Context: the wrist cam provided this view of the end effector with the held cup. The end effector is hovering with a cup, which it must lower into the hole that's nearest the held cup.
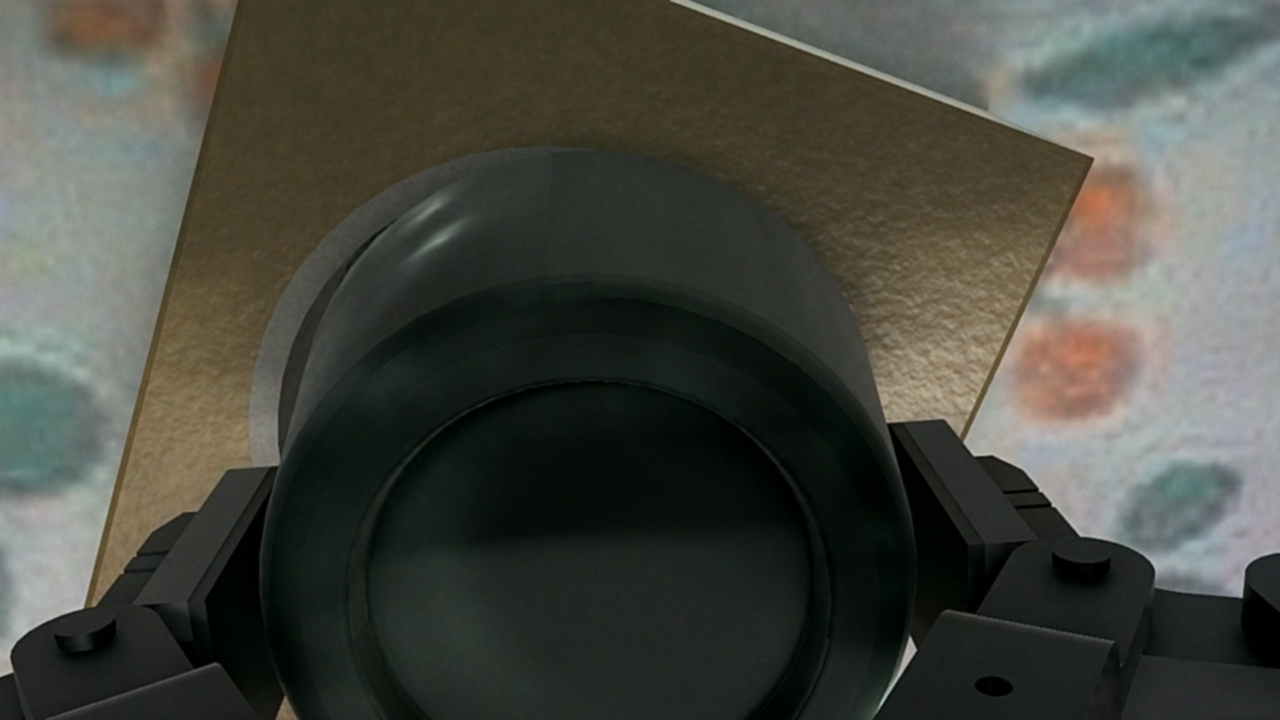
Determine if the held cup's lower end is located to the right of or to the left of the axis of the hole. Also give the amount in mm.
Right, 5.4 mm

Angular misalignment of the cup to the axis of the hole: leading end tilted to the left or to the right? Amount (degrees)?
Left, 1°

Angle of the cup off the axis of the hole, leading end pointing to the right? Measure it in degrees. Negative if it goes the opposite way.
-1

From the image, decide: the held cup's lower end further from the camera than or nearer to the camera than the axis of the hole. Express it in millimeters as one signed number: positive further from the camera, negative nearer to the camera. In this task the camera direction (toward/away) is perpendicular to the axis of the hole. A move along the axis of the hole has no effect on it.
-6.2

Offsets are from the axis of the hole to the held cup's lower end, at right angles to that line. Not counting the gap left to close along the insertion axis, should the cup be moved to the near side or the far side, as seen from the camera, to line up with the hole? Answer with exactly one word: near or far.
far

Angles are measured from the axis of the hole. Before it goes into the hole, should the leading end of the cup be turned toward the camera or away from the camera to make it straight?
toward

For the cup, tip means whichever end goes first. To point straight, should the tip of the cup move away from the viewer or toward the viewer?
toward

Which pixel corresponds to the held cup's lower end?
(590, 439)

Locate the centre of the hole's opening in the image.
(551, 446)

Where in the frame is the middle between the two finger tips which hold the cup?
(594, 515)

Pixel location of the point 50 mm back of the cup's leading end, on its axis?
(591, 612)

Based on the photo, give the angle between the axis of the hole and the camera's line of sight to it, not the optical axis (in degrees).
22°

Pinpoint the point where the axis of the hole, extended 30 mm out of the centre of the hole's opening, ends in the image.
(540, 537)

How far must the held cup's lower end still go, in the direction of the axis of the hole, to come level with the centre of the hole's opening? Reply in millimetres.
11.8 mm

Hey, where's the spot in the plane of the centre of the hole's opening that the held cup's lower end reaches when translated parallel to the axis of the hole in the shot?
(592, 409)

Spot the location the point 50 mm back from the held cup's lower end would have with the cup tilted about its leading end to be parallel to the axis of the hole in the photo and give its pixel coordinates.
(582, 625)

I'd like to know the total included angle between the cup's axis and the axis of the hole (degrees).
2°
